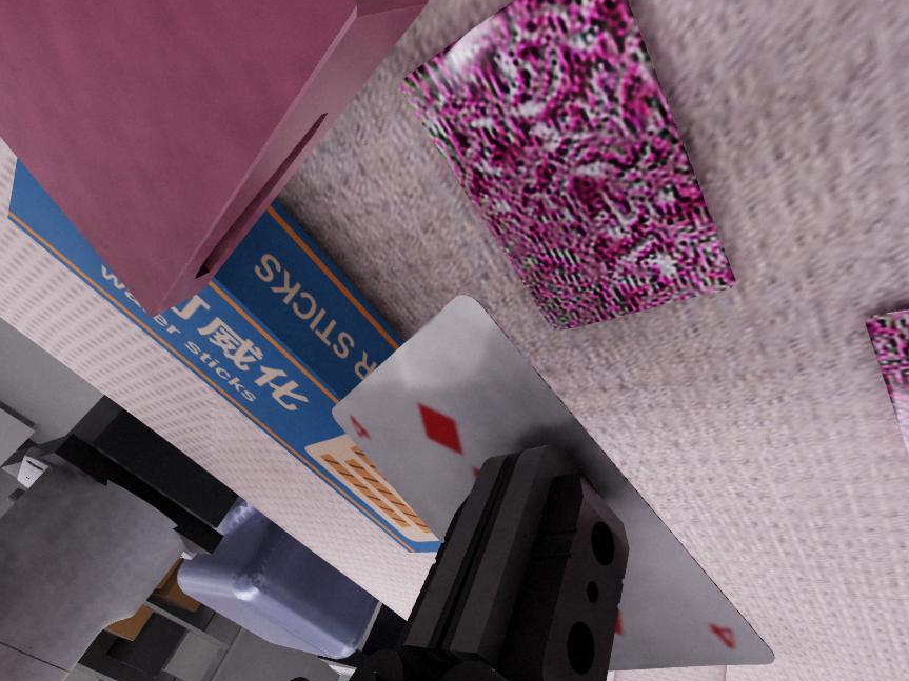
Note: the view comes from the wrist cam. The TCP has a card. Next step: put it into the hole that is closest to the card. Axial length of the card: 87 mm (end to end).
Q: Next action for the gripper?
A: Tilt the card's rear end 5 degrees left and 7 degrees away from the camera, pivoting on its leading end. Move the card 4 mm left and 6 mm away from the camera. Then guide it straight in.
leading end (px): [383, 362]
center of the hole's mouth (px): [246, 213]
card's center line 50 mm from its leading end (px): [542, 544]
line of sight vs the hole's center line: 77 degrees
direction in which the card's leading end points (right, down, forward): [-0.65, -0.75, -0.11]
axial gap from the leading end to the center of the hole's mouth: 38 mm
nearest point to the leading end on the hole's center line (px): [365, 371]
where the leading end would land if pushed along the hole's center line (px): [260, 193]
